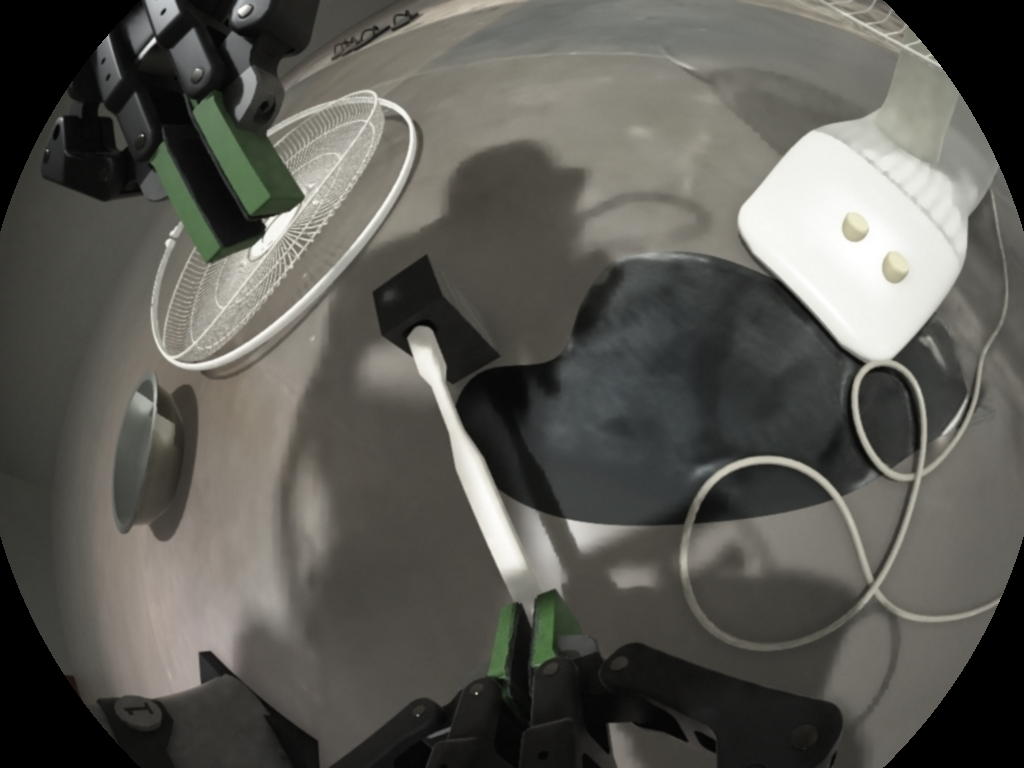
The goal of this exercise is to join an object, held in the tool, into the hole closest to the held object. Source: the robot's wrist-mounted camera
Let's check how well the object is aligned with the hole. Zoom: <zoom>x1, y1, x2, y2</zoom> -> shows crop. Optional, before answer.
<zoom>350, 270, 490, 410</zoom>
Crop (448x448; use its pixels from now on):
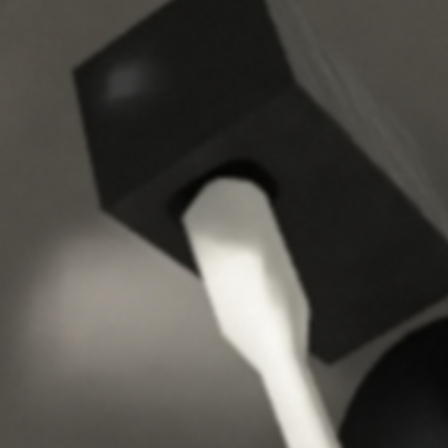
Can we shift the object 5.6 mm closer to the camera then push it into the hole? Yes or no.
No. That move goes the wrong way. Tilt the object's back end 2° left and 4° closer to the camera, pivoting on its leading end. Move the object 5.6 mm farther from the camera. Then push it straight in.
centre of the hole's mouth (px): (223, 199)
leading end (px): (217, 189)
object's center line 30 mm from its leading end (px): (278, 354)
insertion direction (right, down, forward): [-0.37, -0.81, 0.45]
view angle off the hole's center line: 51°
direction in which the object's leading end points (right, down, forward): [-0.40, -0.83, 0.38]
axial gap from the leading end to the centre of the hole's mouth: 2.3 mm
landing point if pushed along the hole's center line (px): (214, 178)
